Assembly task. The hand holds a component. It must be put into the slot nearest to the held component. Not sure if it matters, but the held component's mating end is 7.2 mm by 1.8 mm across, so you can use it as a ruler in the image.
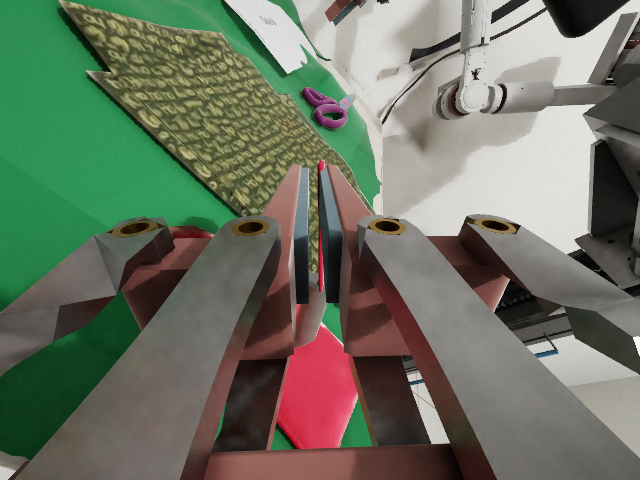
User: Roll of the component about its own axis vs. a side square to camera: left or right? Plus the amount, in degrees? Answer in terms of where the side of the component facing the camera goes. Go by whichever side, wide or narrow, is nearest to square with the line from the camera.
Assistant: Can't tell exactly from this view: probably between 32 degrees left and 3 degrees left. A closer look or another angle would help.
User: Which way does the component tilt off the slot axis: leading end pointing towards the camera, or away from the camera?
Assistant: towards
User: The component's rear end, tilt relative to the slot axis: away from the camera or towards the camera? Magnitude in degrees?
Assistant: 4 degrees away
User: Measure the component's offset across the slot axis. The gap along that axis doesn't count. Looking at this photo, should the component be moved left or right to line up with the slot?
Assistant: It should be moved left.
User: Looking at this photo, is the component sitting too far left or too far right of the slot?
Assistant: It's sitting too far right.
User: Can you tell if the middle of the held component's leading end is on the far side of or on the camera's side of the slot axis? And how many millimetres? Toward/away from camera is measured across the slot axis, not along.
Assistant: 7.9 mm to the camera's side
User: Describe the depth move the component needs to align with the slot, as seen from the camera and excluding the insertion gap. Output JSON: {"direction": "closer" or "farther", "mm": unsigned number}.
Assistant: {"direction": "farther", "mm": 7.9}
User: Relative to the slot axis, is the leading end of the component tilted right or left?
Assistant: right
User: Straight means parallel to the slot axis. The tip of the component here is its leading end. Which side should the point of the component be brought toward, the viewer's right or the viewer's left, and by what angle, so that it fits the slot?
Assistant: The viewer's left, 13°
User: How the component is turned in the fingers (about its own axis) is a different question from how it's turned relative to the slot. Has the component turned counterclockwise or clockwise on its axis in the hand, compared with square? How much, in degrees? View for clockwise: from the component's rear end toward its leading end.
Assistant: Unclear from this view: probably between 36 degrees clockwise and 8 degrees clockwise. I'd look again from closer, or from another side.
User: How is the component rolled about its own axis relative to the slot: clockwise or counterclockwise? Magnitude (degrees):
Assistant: Hard to tell from this view: somewhere between 24 degrees clockwise and 4 degrees counterclockwise. I'd look again from closer, or from another side.
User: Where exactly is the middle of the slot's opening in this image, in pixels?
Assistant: (319,281)
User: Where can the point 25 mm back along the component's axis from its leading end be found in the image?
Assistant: (321,243)
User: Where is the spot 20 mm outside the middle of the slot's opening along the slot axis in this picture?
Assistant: (328,250)
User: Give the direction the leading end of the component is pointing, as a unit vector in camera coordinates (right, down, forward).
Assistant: [0.00, 0.91, 0.41]
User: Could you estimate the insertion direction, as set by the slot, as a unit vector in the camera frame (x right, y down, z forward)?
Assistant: [-0.22, 0.85, 0.48]
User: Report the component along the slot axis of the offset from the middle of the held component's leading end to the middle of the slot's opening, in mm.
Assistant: 1.7
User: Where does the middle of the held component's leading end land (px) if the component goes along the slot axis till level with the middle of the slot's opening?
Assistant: (320,291)
